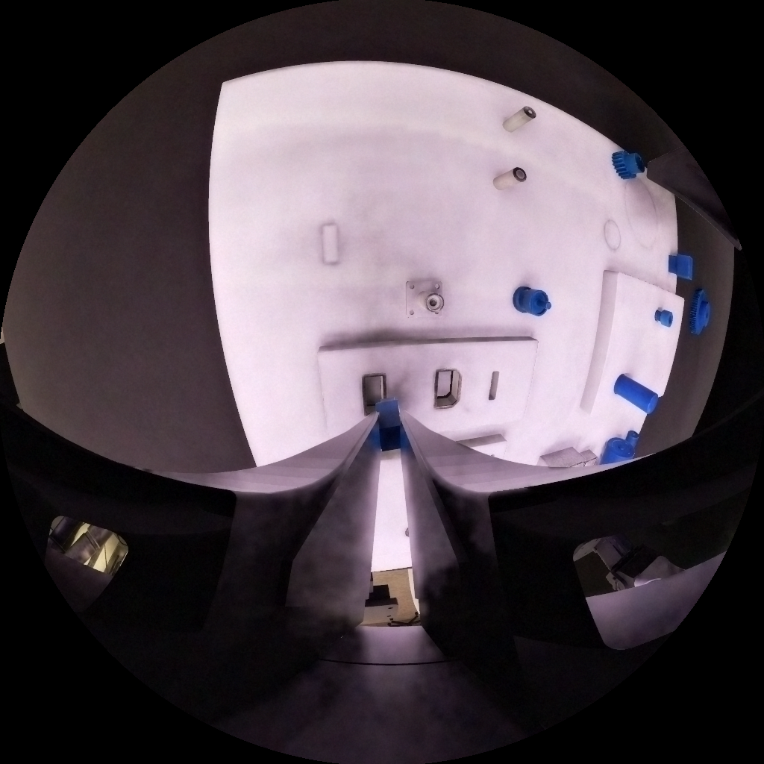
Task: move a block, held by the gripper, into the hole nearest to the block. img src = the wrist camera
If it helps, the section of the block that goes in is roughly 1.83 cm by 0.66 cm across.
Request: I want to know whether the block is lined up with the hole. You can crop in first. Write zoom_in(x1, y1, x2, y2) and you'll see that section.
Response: zoom_in(320, 350, 440, 470)
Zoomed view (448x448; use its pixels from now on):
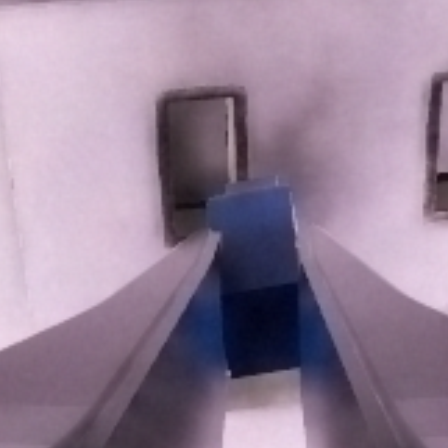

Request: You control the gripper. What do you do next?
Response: Swing the block's tail end 5.7° right and 13.2° to the far side, pivoting on its leading end. Turn it 8.6° clockwise, as seen from its tail end. Move the block 4.8 mm left and 9.0 mm to the near side. Then slide it straight in.

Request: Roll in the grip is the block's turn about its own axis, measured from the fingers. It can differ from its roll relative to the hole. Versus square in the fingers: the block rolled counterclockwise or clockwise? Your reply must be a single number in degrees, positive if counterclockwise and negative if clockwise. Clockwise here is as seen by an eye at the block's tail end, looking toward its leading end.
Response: 8.9

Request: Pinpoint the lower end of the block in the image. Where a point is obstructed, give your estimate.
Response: (263, 247)

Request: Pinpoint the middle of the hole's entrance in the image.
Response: (204, 171)

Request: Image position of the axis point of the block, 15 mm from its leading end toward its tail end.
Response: (264, 291)

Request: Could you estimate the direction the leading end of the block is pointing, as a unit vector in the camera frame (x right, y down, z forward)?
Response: [0.03, -0.21, 0.98]

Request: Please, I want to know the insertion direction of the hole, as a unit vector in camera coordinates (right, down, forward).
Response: [-0.13, -0.39, 0.91]

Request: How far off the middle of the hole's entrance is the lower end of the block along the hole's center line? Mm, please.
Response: 7.2 mm

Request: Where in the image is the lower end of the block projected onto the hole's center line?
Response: (210, 197)

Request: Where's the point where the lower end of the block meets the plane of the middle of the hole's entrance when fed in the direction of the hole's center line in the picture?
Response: (255, 219)
